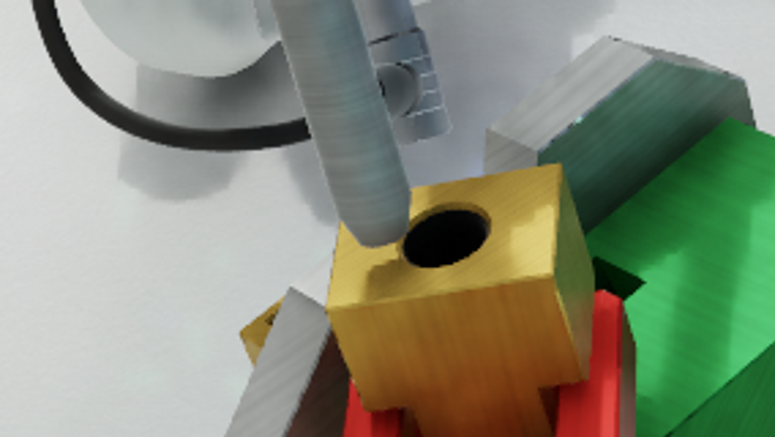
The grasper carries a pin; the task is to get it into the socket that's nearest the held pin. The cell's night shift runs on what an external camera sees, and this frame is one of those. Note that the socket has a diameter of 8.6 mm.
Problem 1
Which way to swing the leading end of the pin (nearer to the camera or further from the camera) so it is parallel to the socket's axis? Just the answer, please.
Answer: further
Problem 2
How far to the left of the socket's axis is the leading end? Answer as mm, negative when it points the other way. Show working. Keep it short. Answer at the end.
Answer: Leading end at (385,239), socket at (443,235)
Gap along the axis ≈ 3.7 mm
Pushed straight in, it lands at (394,266)
Its miss has a component of 56.3 px to the left
Scale that way ≈ 9.74 px/mm
Offset = 56.3 / 9.74 = 5.8 mm
Final answer: 5.8
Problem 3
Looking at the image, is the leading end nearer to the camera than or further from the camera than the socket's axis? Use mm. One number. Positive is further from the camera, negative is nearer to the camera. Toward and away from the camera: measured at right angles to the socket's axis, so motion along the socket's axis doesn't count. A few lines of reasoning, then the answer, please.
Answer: Leading end at (385,239), socket at (443,235)
Gap along the axis ≈ 3.7 mm
Pushed straight in, it lands at (394,266)
Its miss has a component of 12.3 px nearer to the camera
Scale that way ≈ 6.04 px/mm
Offset = 12.3 / 6.04 = 2.0 mm
Final answer: -2.0
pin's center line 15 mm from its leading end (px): (342,102)
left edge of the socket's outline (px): (403,250)
